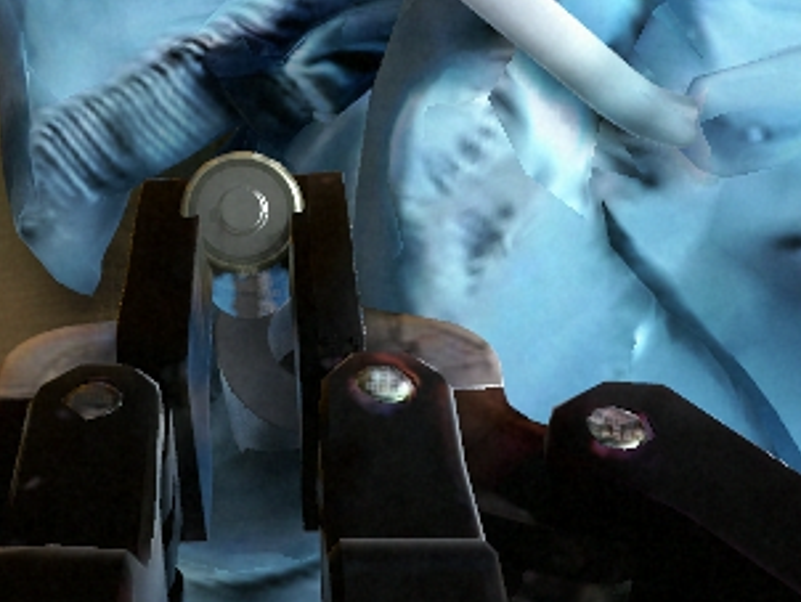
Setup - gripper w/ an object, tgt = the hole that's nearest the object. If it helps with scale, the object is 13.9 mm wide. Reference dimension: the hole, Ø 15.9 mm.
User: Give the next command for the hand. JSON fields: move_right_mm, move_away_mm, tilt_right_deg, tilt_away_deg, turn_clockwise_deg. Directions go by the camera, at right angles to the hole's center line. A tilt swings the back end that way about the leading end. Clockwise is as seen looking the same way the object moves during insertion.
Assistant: {"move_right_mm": 10.0, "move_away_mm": 1.1, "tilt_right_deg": -1, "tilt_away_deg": 14, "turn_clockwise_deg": 0}
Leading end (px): (249, 271)
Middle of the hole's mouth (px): (315, 334)
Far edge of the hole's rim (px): (313, 290)
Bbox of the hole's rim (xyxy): [268, 290, 363, 381]
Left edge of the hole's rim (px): (268, 336)
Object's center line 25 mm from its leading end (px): (246, 244)
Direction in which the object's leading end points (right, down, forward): [0.06, 0.26, 0.96]
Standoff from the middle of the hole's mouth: 33 mm
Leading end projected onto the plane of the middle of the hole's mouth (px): (256, 342)
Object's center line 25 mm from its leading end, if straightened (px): (241, 200)
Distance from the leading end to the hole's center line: 10 mm
